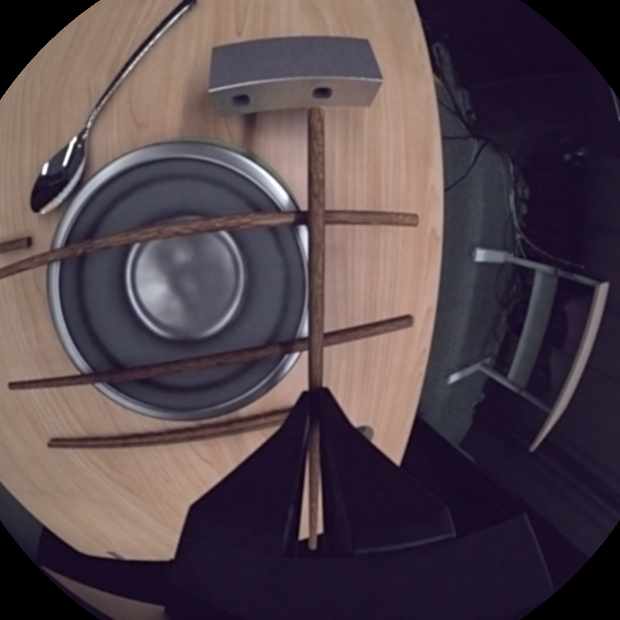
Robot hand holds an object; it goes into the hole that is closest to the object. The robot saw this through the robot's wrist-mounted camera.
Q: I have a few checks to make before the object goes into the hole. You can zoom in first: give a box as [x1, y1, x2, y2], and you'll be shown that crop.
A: [270, 60, 380, 170]
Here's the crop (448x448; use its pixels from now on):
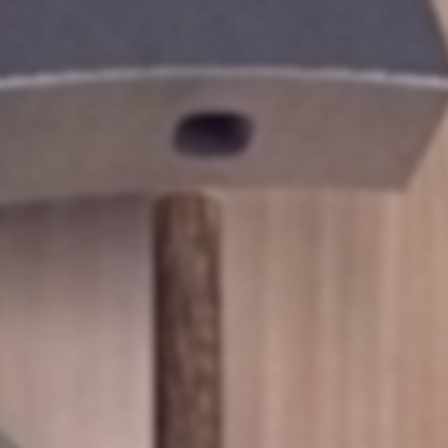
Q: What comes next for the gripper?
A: Swing the object's back end 7 deg to the right, pivoting on its leading end. Shift the object 4 mm to the right and 2 mm further from the camera. Then push it straight in.
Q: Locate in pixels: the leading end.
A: (186, 207)
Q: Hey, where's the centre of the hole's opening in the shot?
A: (213, 135)
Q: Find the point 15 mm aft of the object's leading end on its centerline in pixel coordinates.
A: (186, 314)
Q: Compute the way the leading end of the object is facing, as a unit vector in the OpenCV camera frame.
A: [0.00, -0.99, -0.13]
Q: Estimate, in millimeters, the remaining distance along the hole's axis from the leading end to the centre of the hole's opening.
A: 12 mm
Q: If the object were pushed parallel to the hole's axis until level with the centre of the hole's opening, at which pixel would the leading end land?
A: (172, 133)
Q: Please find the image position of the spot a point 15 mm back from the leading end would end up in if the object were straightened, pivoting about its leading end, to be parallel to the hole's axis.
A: (204, 314)
